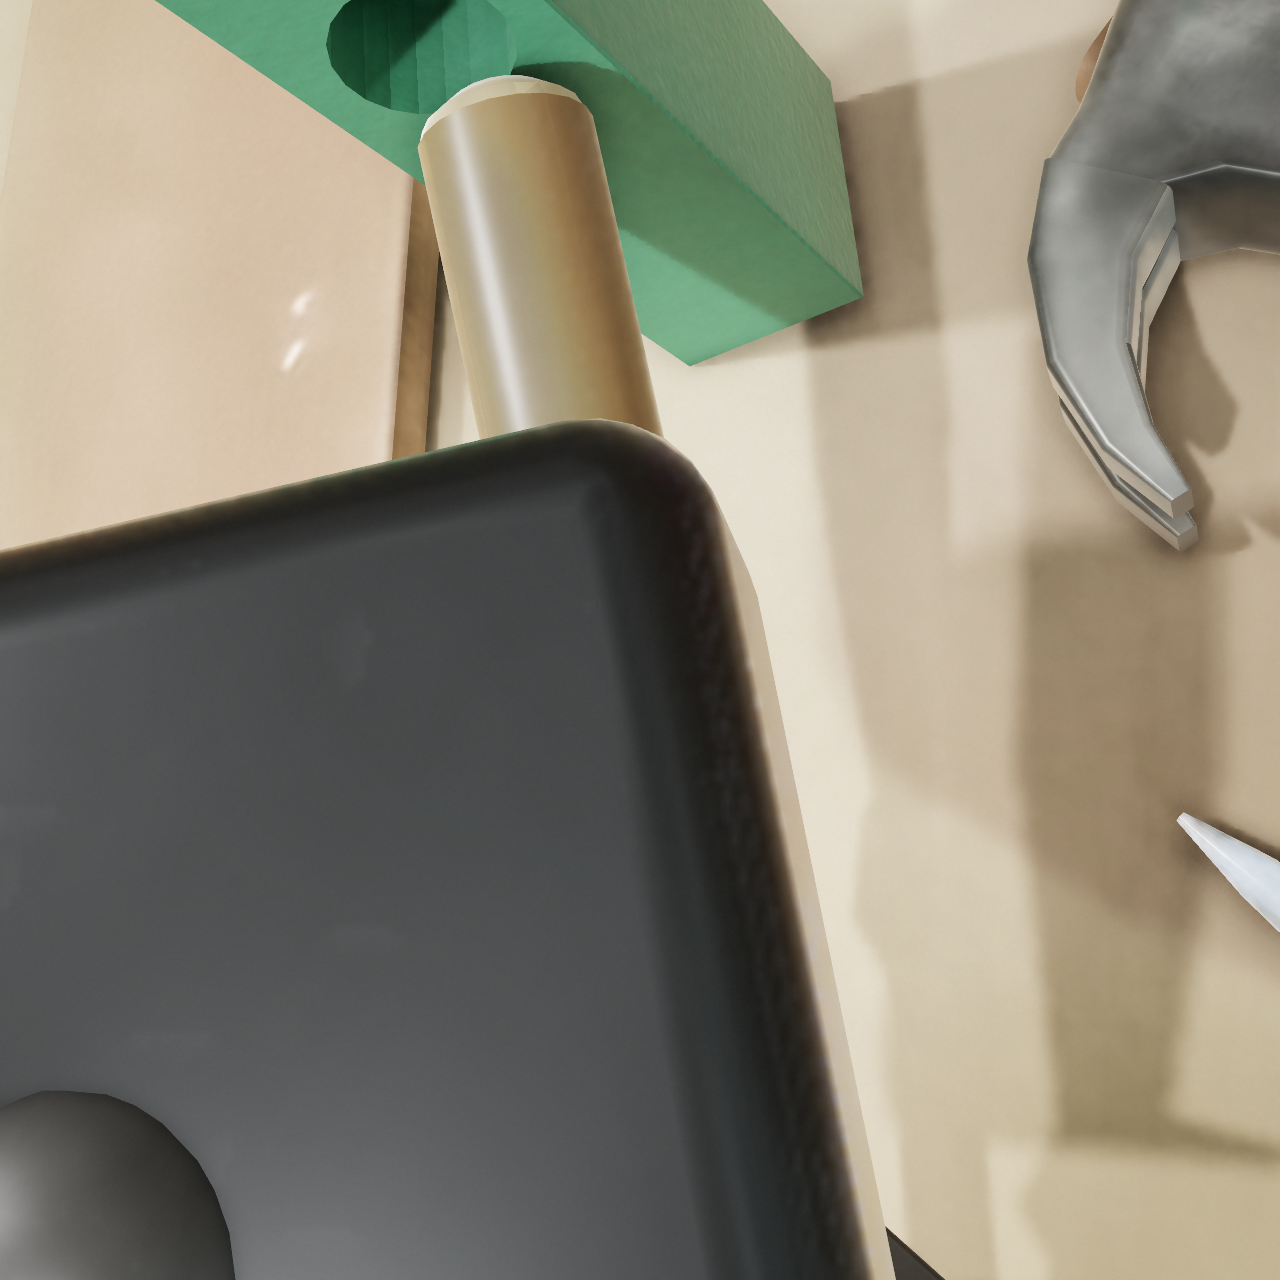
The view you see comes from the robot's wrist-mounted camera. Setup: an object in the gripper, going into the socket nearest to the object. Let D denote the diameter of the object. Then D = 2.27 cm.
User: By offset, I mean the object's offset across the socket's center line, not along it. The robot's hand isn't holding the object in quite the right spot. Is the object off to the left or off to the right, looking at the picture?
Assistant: It's off to the right.
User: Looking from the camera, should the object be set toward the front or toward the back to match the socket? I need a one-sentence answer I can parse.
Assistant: It should be set toward the front.
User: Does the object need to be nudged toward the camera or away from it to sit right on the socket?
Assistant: Toward it
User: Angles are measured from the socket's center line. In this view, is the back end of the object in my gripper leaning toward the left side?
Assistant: No
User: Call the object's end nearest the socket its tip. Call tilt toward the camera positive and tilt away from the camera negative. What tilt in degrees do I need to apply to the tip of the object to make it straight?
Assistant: -13°
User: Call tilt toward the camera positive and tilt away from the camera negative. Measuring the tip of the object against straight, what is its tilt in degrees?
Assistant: +13°
